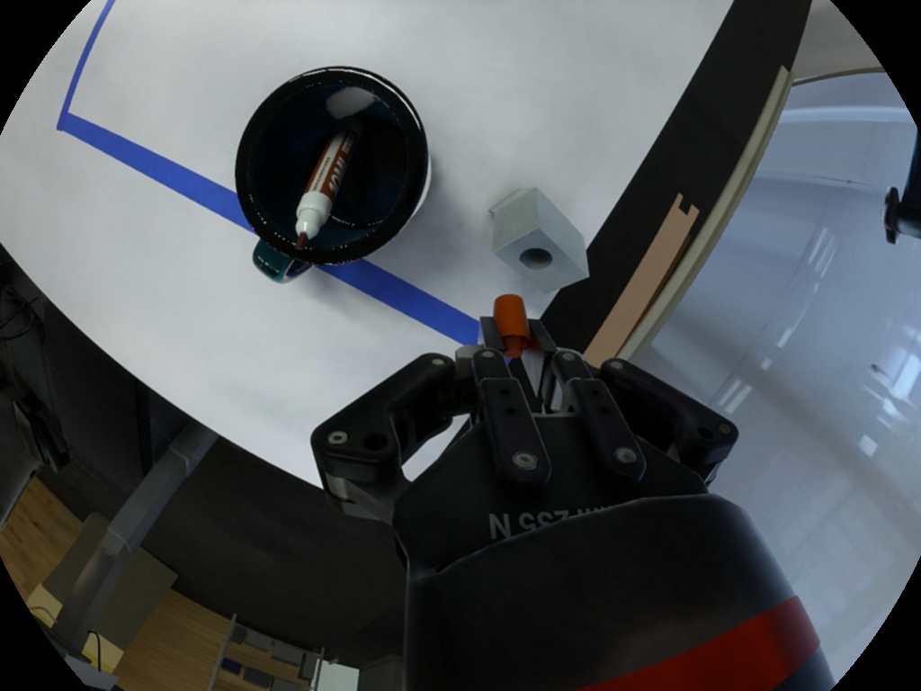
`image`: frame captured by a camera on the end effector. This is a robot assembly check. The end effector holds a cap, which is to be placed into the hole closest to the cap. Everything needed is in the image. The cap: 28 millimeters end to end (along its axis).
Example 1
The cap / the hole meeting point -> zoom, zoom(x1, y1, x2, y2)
zoom(460, 200, 630, 370)
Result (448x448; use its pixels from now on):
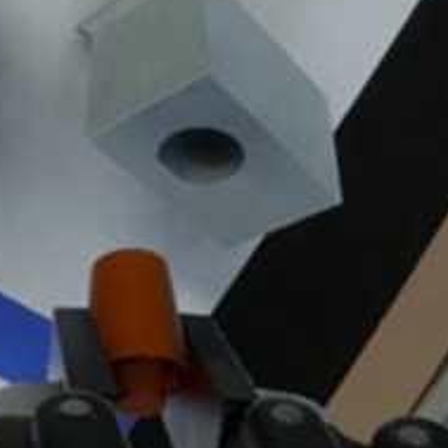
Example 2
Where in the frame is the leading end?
[128, 270]
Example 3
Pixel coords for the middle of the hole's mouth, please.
[200, 156]
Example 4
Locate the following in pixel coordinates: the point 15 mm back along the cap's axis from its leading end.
[134, 339]
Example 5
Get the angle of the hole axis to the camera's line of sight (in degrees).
49
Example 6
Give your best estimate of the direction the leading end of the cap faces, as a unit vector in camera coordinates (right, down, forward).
[0.00, -0.89, 0.45]
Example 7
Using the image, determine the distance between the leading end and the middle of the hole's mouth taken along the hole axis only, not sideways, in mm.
33.2
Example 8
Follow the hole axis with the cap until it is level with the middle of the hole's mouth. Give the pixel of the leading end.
[133, 138]
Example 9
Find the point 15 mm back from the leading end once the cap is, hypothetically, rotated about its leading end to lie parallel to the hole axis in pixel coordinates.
[125, 339]
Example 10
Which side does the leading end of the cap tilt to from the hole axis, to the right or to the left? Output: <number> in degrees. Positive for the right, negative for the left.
-6
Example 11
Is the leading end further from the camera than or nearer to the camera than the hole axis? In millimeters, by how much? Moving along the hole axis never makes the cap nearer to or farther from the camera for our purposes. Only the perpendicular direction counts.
5.5 mm nearer
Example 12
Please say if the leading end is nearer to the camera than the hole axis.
Yes
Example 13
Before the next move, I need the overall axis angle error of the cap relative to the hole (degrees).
6
